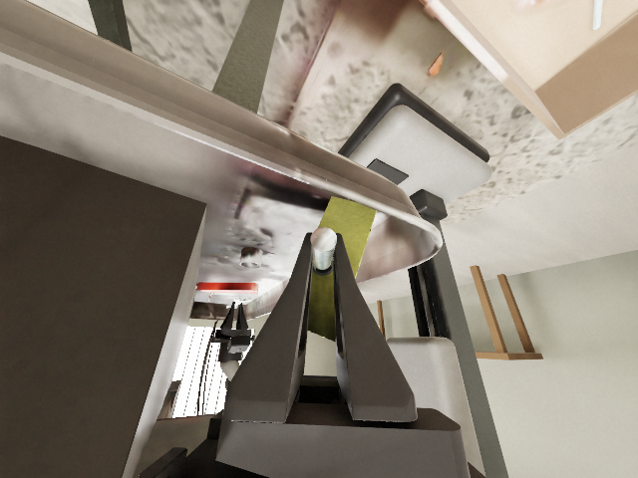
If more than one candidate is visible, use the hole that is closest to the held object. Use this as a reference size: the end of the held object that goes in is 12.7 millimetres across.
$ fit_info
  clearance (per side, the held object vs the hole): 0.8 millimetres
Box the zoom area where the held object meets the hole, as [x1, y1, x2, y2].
[250, 210, 350, 310]
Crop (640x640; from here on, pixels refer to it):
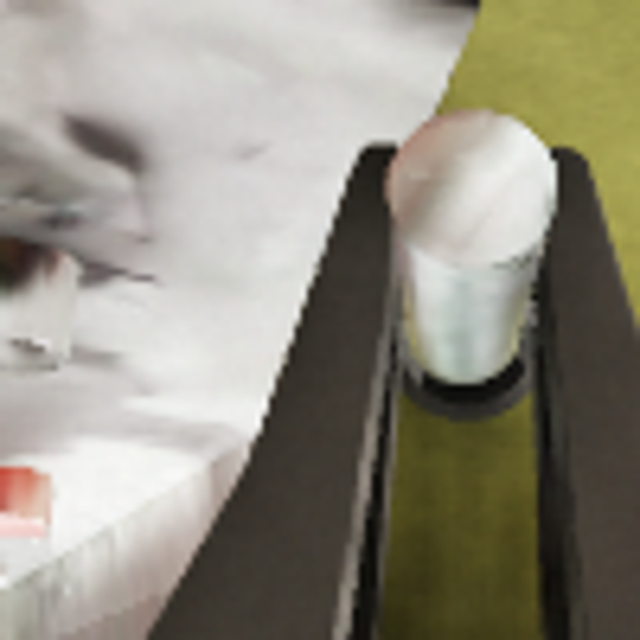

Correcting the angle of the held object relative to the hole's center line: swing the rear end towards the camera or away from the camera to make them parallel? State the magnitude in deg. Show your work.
If it were straight, the held object would be seen about 21° from end-on
It's seen about 17° from end-on
Its rear end leans 21 - 17 = 4° towards the camera, so its leading end points away from the camera
Answer: away, 4 degrees

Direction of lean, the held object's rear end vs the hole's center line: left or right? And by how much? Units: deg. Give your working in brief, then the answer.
Leading end at (463, 331)
30 mm back along its center line: (469, 232)
If it were straight, that would be at (442, 212)
The difference has a component of 22.7 px right
At about 11.45 px/mm, that's 22.7 / 11.45 = 2.0 mm
Its rear end leans asin(2.0 / 30) = 4° that way, so its leading end points left
Answer: right, 4 degrees
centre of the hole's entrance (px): (467, 341)
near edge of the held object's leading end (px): (472, 385)
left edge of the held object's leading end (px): (408, 339)
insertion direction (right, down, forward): [0.07, 0.44, 0.89]
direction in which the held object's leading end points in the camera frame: [0.00, 0.39, 0.92]
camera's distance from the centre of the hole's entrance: 14.9 cm
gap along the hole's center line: 3.2 mm
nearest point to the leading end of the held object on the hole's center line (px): (465, 331)
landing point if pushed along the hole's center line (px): (465, 341)
